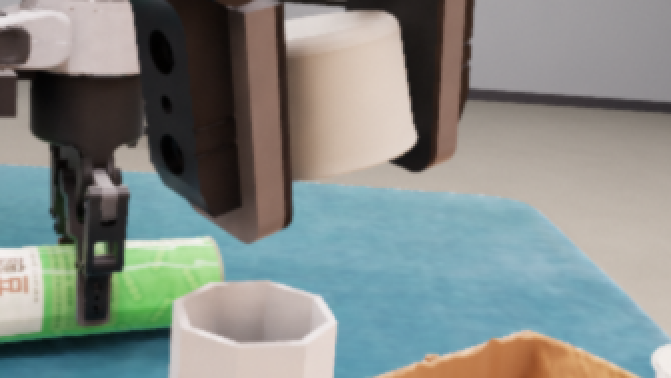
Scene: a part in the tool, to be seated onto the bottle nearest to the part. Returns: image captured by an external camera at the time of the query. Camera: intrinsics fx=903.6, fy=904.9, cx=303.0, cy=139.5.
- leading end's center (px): (322, 151)
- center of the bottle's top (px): (254, 310)
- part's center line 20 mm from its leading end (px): (303, 35)
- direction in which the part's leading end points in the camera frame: [0.16, 0.96, 0.24]
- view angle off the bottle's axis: 66.4°
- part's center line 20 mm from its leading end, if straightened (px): (333, 33)
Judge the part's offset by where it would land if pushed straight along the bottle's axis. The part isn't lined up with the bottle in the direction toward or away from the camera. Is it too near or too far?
Too far
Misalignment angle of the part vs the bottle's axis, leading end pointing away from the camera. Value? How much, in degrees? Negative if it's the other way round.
+1.4
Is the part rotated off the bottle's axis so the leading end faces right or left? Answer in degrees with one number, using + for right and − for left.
+14.2
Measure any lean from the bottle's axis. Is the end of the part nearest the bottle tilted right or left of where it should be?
right
